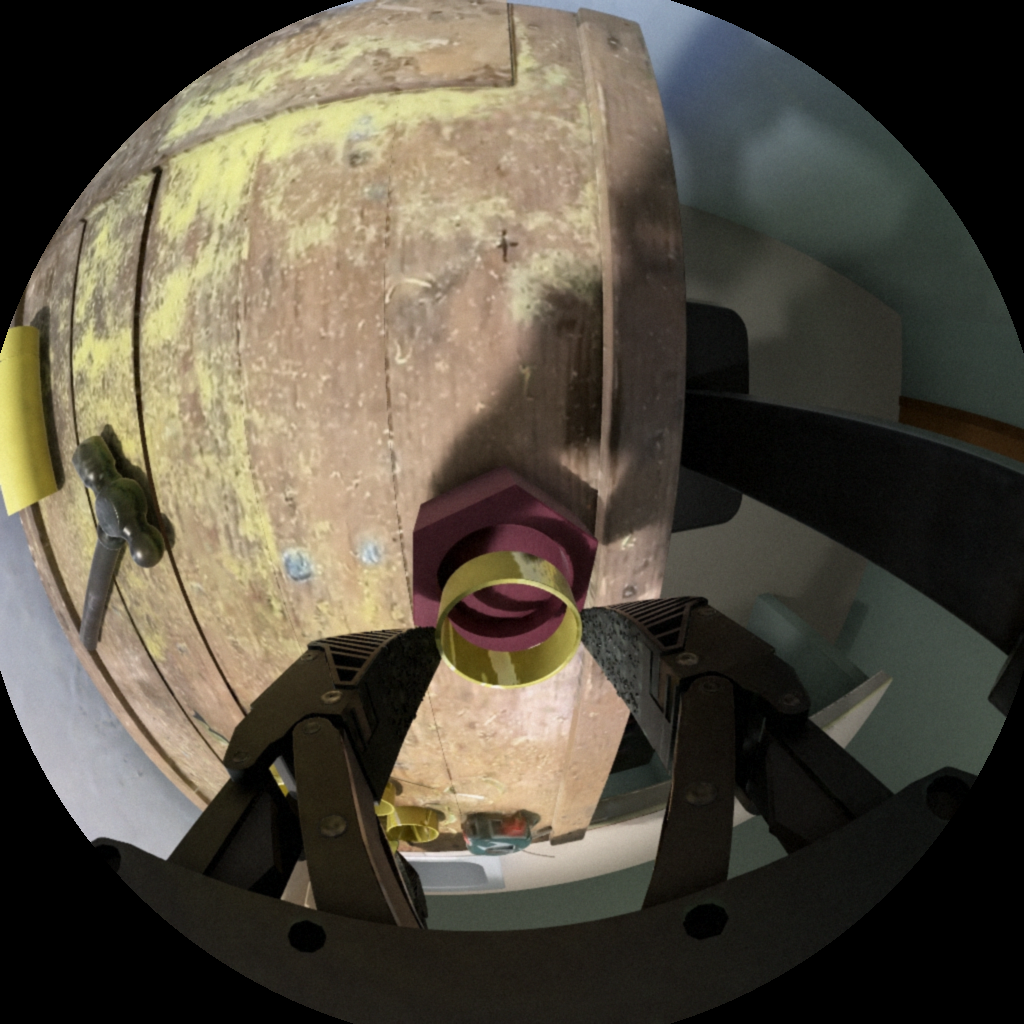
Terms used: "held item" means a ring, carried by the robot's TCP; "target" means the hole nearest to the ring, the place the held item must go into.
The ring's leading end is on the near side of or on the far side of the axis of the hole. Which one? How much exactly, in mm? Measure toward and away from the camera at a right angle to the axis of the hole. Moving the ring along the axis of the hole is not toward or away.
2.2 mm to the far side
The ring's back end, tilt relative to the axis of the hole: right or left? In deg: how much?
5 degrees left
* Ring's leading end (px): (507, 607)
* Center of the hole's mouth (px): (504, 586)
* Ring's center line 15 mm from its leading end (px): (509, 631)
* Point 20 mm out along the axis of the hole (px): (510, 613)
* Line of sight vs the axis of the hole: 32 degrees
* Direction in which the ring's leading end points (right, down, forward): [-0.06, -0.37, 0.93]
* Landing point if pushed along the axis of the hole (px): (503, 590)
